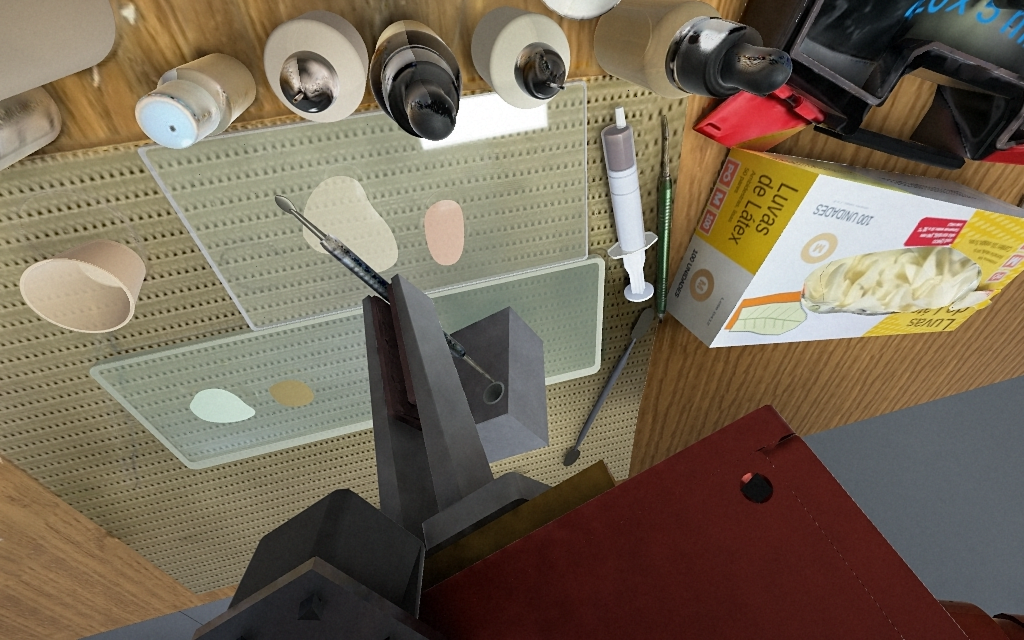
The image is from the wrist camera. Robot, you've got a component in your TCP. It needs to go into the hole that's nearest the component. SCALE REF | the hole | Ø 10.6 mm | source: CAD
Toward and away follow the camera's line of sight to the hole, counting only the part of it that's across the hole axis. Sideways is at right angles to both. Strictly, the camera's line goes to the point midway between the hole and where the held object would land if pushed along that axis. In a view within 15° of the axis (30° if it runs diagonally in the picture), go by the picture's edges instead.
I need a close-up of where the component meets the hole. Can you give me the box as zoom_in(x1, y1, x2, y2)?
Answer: zoom_in(440, 330, 540, 430)
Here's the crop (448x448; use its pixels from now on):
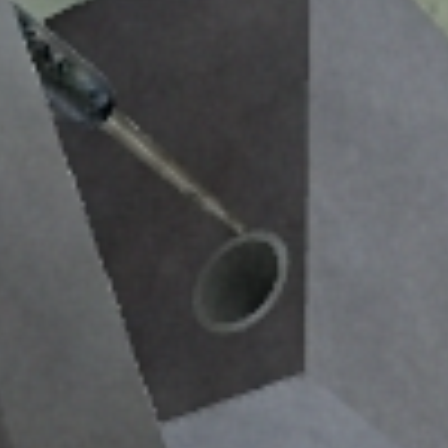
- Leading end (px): (243, 231)
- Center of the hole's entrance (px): (240, 281)
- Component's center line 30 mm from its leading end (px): (65, 80)
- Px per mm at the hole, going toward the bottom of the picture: 9.2
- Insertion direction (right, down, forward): [0.56, 0.57, 0.60]
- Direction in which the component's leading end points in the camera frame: [0.56, 0.58, 0.59]

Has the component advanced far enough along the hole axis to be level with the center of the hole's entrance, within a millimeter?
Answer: No
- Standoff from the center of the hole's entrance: 6 mm
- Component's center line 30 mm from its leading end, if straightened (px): (67, 83)
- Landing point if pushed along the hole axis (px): (272, 255)
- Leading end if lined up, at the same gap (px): (210, 256)

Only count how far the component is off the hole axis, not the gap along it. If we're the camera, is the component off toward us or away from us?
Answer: toward us

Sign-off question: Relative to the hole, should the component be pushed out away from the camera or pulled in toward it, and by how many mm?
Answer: Out away from the camera, 2 mm

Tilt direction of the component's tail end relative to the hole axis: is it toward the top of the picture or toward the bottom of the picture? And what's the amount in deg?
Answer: 0°
